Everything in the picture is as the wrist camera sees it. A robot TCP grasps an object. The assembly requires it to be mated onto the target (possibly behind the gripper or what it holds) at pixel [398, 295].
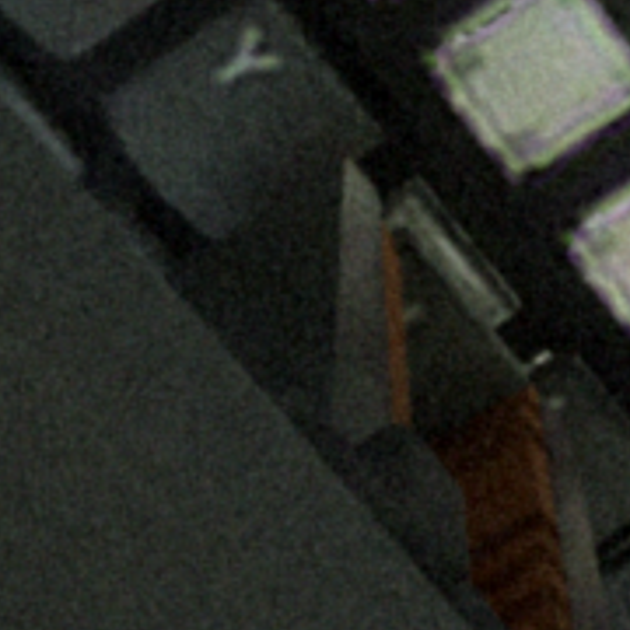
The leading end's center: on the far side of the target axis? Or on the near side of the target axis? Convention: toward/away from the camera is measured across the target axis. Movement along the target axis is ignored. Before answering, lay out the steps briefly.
Leading end at [379, 357], target at [398, 295]
Gap along the axis ≈ 13.7 mm
Pushed straight on, it lands at [353, 260]
Its miss has a component of 45.3 px to the near side
Scale that way ≈ 11.64 px/mm
Offset = 45.3 / 11.64 = 3.9 mm
Final answer: near side
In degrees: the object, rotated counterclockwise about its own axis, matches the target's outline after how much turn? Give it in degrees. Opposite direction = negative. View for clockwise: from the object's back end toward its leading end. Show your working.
Across its leading end, its midline runs from [289, 413] to [470, 301]
Matched to the target, that would run from [288, 412] to [471, 302]
So it's rolled about 1° counterclockwise
Final answer: -1
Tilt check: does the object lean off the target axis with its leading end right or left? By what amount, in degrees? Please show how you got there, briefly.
Leading end at [379, 357]
10 mm back along its center line: [382, 439]
If it were straight, that would be at [400, 437]
The difference has a component of 17.9 px left
At about 15.23 px/mm, that's 17.9 / 15.23 = 1.2 mm
Its back end leans asin(1.2 / 10) = 7° that way, so its leading end points right
Final answer: right, 7°
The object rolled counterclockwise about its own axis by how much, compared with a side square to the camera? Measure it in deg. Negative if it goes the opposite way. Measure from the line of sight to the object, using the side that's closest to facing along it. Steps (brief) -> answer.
Across its leading end, its midline runs from [289, 413] to [470, 301]
Square to the camera, that would run from [267, 362] to [489, 352]
So it's rolled about 33° counterclockwise
Final answer: +33
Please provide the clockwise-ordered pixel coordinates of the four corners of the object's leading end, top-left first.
[223, 337], [406, 223], [532, 378], [352, 486]
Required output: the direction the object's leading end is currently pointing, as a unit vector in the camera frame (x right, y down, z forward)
[-0.07, -0.46, 0.89]
